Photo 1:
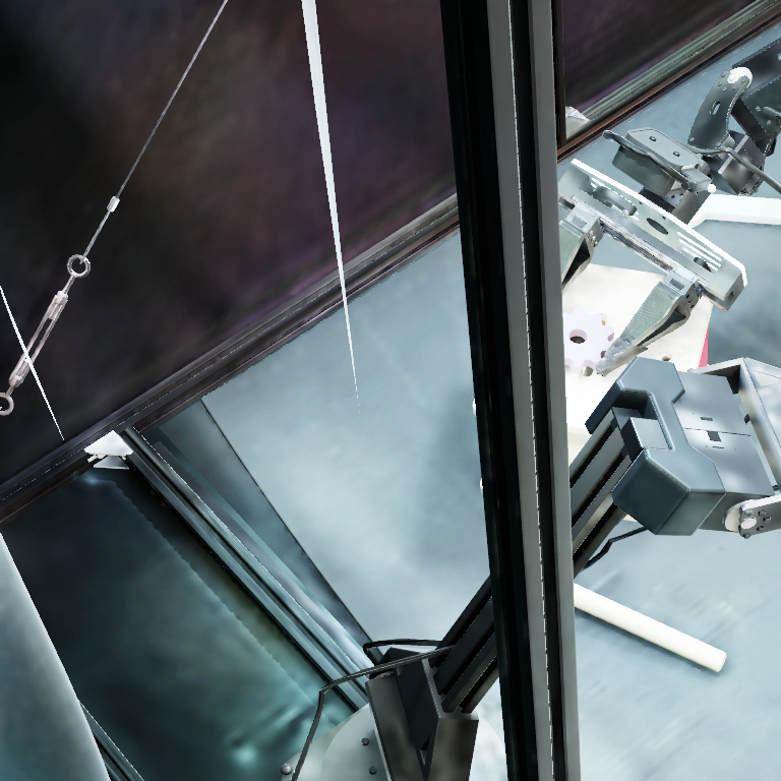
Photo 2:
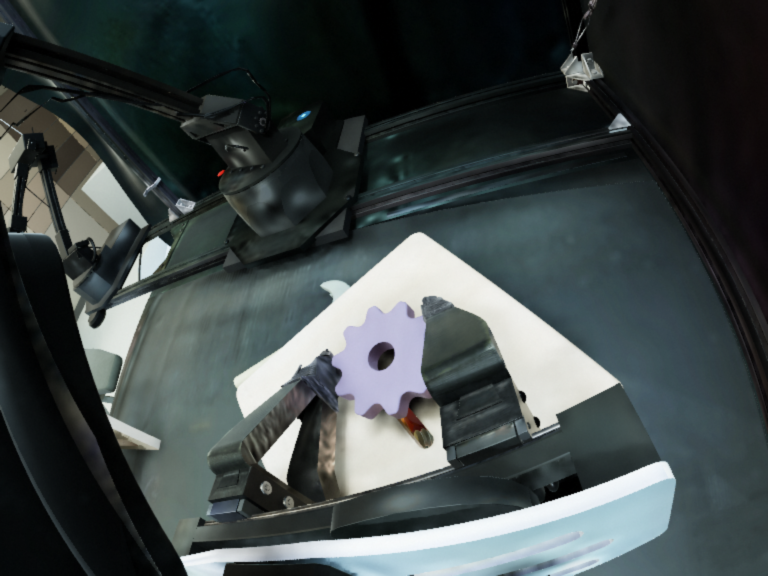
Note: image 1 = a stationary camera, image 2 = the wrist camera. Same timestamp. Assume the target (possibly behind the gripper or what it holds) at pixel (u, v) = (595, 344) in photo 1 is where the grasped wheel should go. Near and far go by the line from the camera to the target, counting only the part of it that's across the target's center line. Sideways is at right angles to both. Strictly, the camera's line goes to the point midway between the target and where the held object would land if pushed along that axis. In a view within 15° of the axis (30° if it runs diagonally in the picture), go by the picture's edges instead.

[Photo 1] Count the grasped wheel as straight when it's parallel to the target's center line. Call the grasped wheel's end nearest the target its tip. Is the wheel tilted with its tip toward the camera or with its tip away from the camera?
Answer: It's tilted 2° with its tip away from the camera.
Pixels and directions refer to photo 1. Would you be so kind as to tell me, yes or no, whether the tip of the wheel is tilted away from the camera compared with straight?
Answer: Yes
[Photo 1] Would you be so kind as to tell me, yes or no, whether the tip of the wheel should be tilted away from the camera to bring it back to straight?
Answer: No
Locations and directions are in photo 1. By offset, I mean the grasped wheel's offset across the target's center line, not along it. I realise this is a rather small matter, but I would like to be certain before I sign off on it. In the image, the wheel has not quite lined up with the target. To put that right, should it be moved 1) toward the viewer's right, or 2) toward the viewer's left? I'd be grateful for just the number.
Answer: 1
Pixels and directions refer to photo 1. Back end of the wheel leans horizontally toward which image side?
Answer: Right
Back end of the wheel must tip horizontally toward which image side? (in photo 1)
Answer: Left
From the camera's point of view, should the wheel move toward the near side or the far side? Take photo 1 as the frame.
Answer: Toward the far side.
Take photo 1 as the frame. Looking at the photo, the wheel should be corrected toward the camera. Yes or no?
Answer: No
